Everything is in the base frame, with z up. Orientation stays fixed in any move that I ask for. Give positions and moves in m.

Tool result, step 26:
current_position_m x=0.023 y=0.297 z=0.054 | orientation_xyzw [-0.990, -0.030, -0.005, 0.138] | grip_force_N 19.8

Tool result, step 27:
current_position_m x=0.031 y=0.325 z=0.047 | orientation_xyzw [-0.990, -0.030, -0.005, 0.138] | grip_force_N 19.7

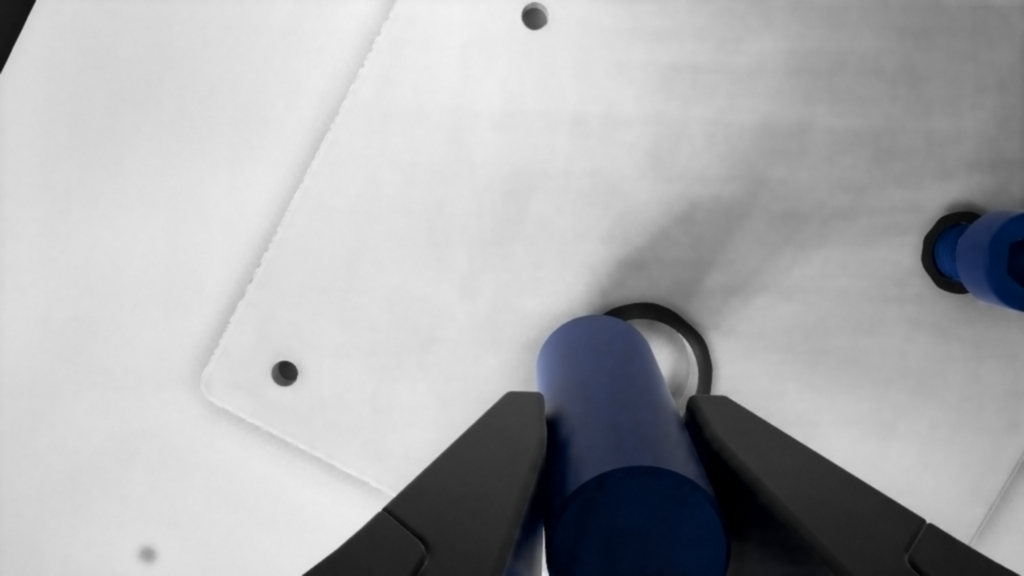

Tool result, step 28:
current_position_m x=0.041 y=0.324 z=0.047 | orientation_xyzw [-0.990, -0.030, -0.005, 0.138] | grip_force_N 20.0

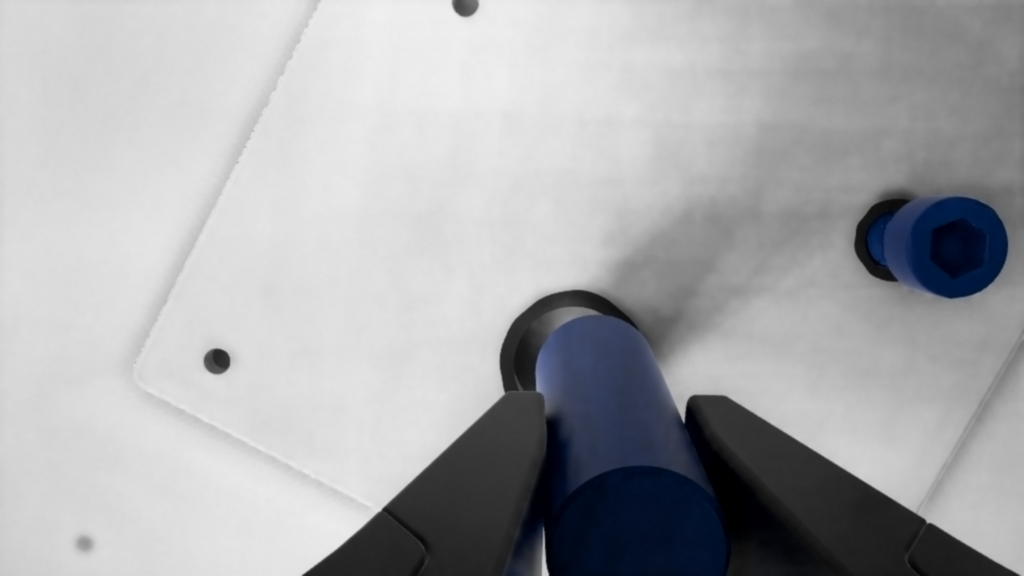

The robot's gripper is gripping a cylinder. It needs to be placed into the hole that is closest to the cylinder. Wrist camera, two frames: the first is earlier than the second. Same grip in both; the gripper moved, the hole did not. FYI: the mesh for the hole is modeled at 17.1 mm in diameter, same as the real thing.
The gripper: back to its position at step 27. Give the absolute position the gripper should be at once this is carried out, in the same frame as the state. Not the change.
x=0.031 y=0.325 z=0.047

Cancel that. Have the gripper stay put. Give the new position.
x=0.041 y=0.324 z=0.047
